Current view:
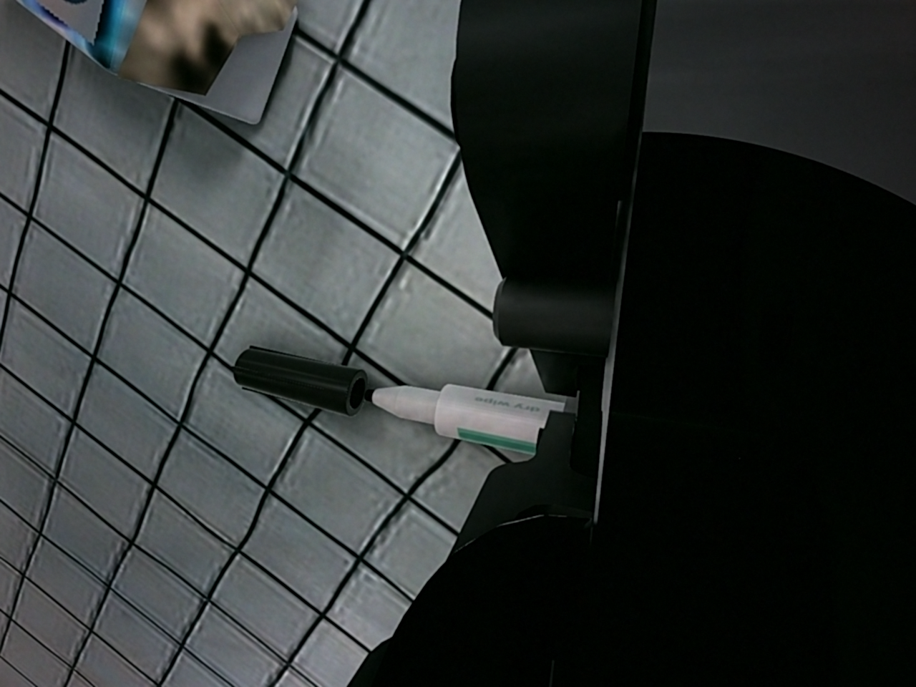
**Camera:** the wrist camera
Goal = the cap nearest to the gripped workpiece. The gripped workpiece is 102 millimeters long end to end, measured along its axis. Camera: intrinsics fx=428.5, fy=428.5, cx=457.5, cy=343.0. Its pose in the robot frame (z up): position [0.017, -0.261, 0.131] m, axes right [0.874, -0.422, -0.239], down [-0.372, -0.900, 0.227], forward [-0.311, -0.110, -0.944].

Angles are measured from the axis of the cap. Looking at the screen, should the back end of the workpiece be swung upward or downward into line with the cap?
downward
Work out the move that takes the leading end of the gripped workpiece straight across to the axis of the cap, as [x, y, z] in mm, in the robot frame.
[-0.2, -0.2, 0.0]
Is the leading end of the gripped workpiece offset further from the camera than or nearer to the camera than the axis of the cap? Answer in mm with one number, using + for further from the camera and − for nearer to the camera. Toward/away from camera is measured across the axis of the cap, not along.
0
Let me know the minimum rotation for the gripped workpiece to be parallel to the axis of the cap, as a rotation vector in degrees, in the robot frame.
[5, 7, -6]
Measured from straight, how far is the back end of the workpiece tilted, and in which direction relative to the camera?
10°, toward the camera
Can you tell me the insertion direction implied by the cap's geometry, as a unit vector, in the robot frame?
[-0.83, 0.56, 0.00]
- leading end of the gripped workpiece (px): [367, 394]
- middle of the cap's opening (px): [357, 393]
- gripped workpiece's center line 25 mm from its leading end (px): [437, 408]
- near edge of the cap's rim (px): [351, 391]
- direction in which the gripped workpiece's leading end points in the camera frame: [-0.93, -0.12, 0.36]
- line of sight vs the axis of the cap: 67 deg
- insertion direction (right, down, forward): [-0.96, -0.19, 0.20]
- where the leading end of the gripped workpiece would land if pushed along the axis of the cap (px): [357, 392]
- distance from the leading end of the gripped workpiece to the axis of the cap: 0 mm
